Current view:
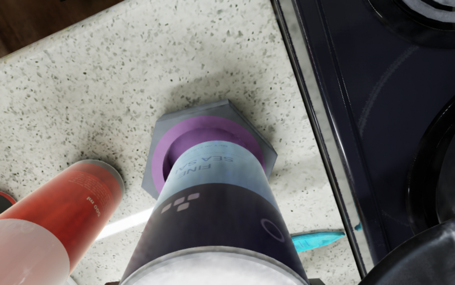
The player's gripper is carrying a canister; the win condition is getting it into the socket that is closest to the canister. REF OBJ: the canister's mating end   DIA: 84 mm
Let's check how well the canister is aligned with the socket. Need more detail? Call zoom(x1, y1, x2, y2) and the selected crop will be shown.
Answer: zoom(30, 25, 290, 285)
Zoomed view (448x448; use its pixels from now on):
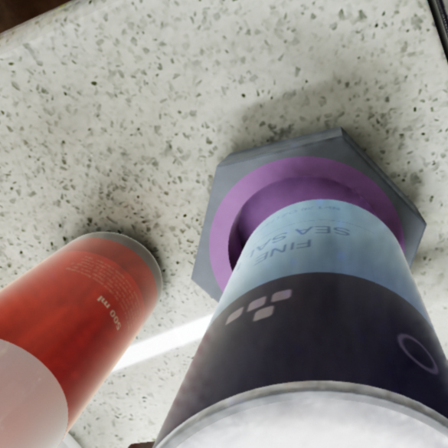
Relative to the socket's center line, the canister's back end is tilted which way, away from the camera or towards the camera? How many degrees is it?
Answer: Towards, 0.4°
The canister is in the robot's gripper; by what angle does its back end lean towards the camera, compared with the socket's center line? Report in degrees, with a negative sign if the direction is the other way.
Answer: 0.4
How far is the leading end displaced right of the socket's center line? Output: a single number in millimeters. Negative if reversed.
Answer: 9.1
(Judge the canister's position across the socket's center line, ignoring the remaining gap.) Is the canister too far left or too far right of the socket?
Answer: right
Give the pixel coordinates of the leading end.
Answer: (322, 280)
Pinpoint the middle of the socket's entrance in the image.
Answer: (307, 252)
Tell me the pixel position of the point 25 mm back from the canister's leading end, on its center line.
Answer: (322, 305)
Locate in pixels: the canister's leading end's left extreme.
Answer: (237, 276)
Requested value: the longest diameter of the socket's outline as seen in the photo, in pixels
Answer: 158 px
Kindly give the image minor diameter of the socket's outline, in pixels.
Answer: 145 px
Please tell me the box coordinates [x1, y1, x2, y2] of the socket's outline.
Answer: [228, 175, 385, 322]
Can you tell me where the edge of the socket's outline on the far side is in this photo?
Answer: (303, 322)
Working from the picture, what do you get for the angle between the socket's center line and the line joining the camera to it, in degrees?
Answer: 22.8°
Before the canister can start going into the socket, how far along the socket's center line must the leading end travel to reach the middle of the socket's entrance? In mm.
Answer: 33.9 mm
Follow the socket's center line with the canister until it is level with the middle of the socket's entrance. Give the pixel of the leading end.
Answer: (323, 253)
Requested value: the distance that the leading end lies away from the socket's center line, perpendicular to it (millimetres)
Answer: 9.1 mm
